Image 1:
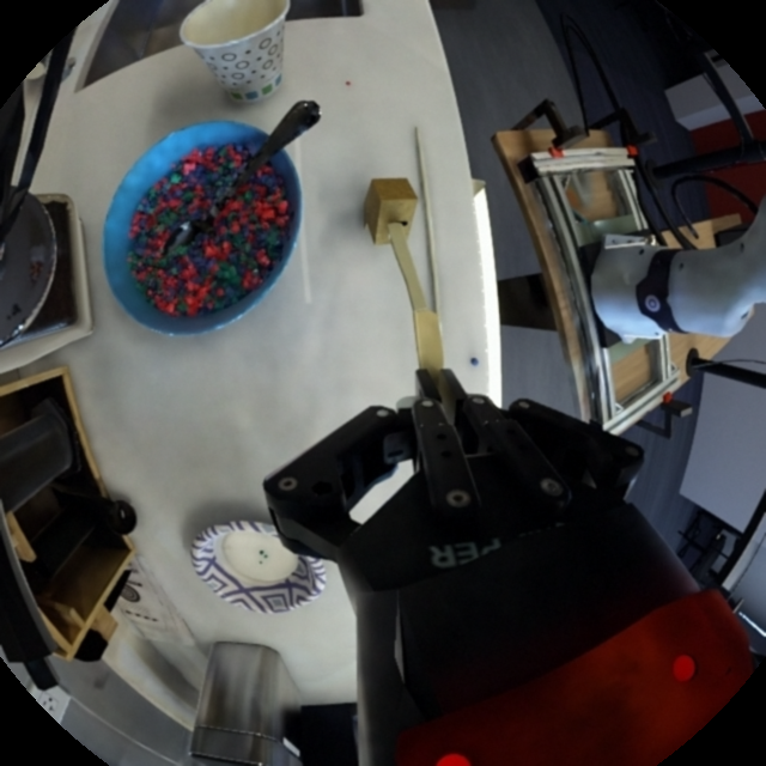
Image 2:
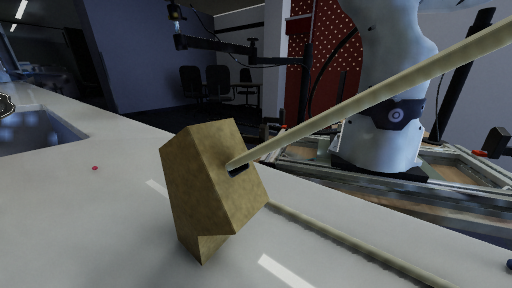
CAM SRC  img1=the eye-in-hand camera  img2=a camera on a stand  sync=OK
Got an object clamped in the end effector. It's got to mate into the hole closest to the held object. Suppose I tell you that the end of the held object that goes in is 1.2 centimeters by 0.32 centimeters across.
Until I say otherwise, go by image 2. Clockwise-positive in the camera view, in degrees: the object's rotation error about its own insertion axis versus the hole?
-6°
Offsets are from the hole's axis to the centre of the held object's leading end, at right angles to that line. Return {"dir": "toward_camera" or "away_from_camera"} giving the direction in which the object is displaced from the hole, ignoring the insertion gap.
{"dir": "toward_camera"}
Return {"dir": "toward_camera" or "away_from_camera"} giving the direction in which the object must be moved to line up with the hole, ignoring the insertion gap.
{"dir": "away_from_camera"}
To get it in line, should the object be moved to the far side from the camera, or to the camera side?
To the far side from the camera, 5 mm.
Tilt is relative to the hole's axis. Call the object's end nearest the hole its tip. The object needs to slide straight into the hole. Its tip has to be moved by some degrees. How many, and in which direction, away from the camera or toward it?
7 degrees, toward the camera.
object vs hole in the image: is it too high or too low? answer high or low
high
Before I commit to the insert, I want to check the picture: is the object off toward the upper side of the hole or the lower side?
It's off toward the upper side in the picture.
